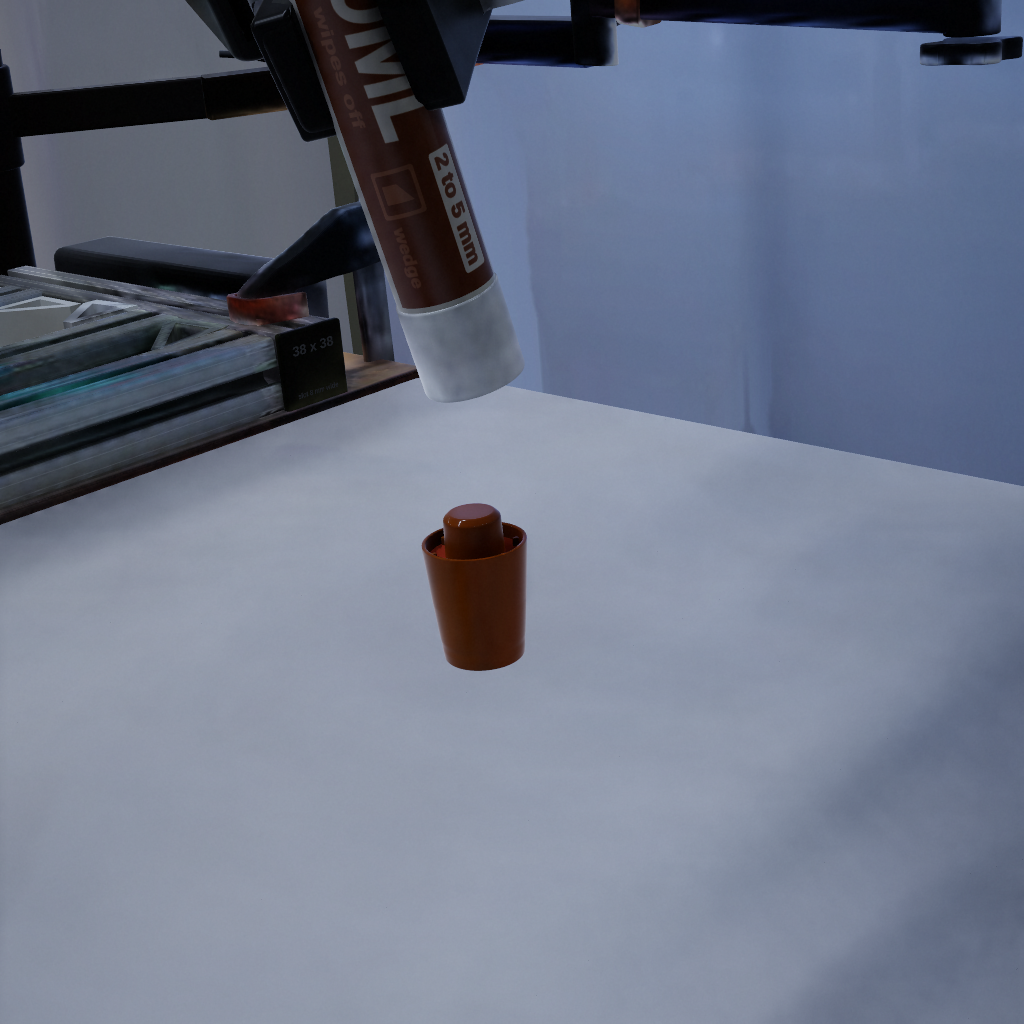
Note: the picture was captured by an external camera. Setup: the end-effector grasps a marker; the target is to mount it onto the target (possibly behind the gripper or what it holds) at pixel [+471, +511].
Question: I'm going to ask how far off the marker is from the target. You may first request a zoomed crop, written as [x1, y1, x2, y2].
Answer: [210, 90, 670, 550]
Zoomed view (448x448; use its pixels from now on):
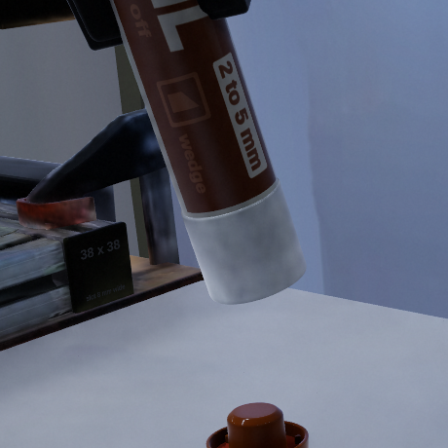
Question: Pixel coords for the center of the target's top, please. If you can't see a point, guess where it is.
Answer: (254, 410)
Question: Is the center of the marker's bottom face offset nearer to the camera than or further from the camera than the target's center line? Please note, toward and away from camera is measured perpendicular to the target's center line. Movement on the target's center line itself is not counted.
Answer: Further
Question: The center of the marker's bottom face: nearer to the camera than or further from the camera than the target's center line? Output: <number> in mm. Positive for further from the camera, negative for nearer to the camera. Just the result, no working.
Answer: 1.2
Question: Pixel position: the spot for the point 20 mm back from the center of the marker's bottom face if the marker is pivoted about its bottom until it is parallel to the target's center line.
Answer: (248, 169)
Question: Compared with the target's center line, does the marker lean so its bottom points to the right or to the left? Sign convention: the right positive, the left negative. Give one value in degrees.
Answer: 12.5
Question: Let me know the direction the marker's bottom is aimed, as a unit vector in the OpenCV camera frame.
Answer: [0.29, 0.85, 0.44]
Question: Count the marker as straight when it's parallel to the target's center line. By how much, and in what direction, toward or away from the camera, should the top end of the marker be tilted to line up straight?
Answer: 5.6° away from the camera
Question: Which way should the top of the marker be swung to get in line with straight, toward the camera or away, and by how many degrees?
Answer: Away from the camera, 5.6°
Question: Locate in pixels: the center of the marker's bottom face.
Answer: (258, 281)
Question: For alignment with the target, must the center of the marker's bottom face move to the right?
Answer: No
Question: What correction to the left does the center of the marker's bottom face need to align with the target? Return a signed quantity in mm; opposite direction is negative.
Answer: 2.9
